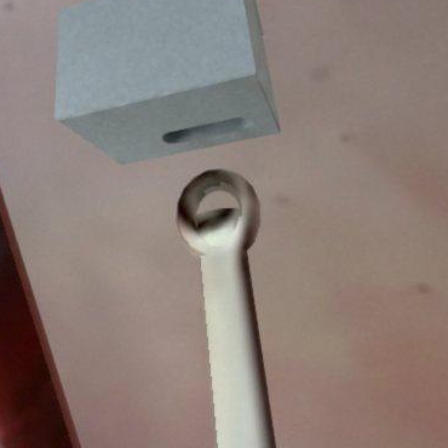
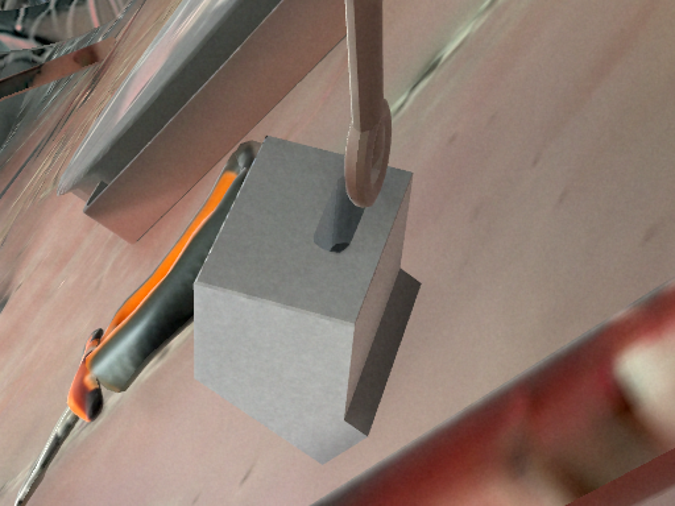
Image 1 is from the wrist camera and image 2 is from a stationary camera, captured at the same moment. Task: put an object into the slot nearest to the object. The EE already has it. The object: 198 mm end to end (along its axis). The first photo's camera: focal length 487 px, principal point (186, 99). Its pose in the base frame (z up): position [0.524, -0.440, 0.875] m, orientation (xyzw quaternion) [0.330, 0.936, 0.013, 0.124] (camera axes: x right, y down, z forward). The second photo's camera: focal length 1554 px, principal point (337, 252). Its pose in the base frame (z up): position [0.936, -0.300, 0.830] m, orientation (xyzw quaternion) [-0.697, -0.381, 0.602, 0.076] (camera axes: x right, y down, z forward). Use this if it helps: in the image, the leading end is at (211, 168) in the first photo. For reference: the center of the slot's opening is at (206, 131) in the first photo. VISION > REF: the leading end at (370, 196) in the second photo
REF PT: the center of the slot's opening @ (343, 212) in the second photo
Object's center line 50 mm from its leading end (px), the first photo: (230, 342)
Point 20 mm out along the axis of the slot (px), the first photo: (213, 192)
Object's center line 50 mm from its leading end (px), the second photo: (364, 39)
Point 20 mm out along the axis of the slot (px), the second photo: (348, 158)
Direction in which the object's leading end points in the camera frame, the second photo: [0.04, 0.72, 0.70]
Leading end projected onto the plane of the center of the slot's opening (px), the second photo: (367, 223)
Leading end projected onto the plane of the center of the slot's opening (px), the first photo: (207, 139)
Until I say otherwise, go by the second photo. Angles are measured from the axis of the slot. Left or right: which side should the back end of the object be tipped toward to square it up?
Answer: Right
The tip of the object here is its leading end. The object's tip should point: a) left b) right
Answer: a
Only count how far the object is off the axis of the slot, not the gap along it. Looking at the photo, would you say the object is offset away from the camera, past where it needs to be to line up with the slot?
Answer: No
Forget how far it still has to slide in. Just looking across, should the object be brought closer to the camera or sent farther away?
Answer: farther away
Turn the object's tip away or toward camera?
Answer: away
